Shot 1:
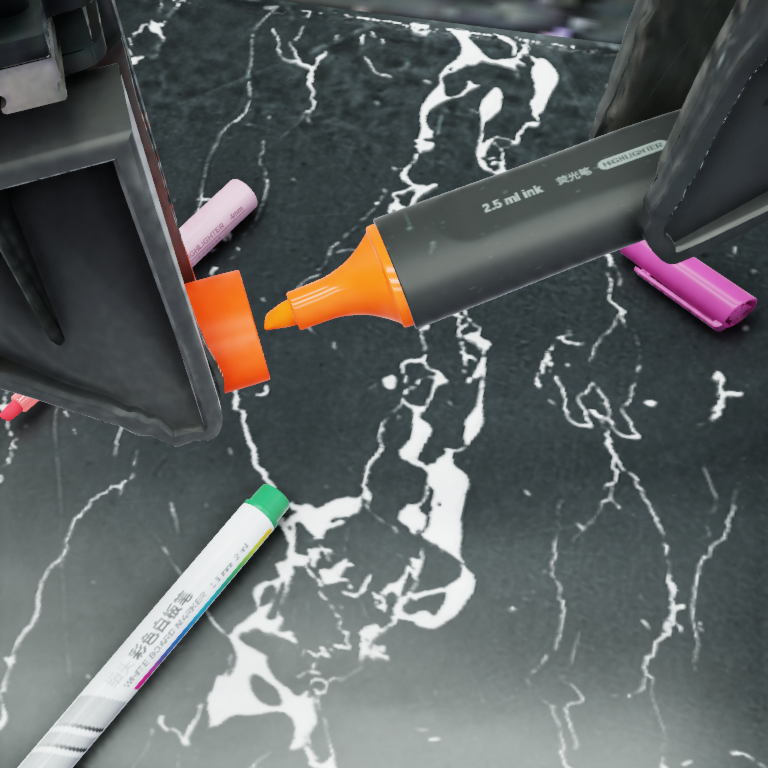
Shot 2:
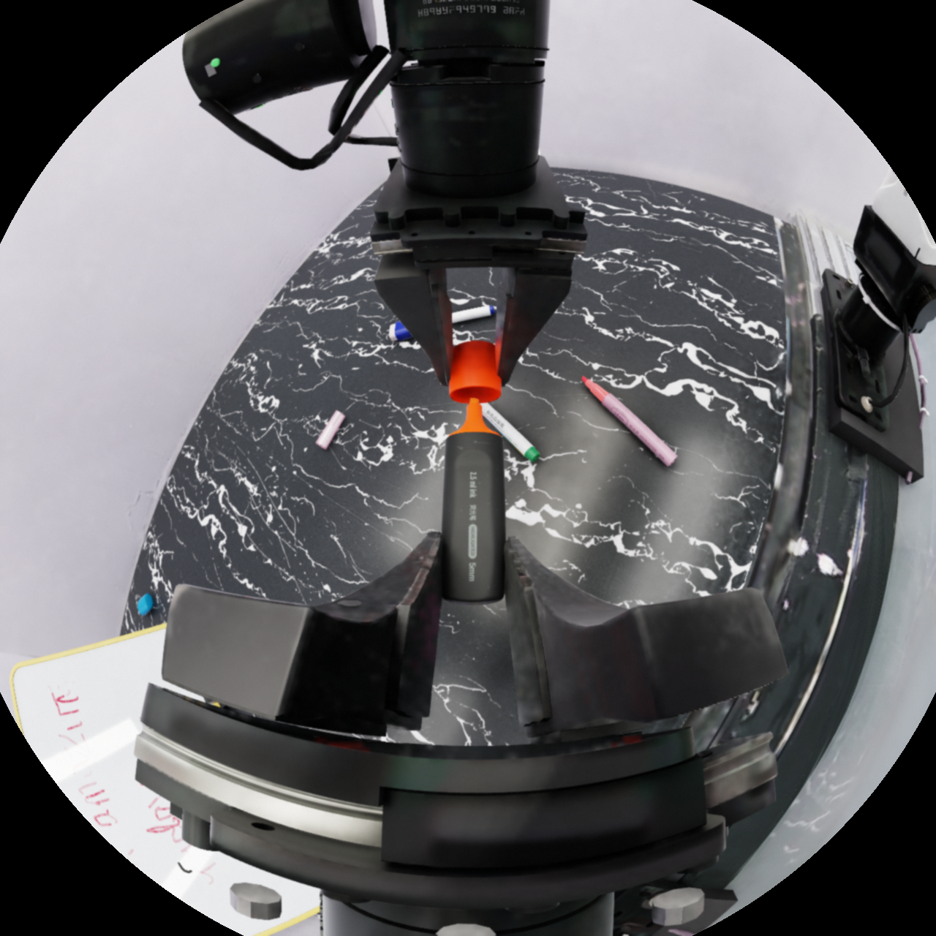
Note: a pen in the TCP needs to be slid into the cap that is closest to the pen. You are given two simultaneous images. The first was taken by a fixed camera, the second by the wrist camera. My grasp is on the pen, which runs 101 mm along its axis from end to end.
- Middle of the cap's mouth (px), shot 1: (254, 323)
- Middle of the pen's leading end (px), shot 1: (262, 323)
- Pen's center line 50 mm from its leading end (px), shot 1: (503, 232)
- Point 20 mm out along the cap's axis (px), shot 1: (353, 296)
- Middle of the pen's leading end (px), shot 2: (474, 397)
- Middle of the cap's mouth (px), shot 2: (475, 395)
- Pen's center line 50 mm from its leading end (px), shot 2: (473, 485)
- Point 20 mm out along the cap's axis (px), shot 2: (475, 429)
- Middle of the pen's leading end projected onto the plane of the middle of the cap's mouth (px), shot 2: (474, 395)
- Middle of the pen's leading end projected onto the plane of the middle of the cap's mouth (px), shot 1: (254, 325)
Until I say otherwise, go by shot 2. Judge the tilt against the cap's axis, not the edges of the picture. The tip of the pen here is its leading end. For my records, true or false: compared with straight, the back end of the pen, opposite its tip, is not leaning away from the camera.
True
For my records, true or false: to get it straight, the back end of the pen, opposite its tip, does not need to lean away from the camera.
False
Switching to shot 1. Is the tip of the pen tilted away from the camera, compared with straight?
Yes
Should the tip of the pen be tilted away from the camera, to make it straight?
No
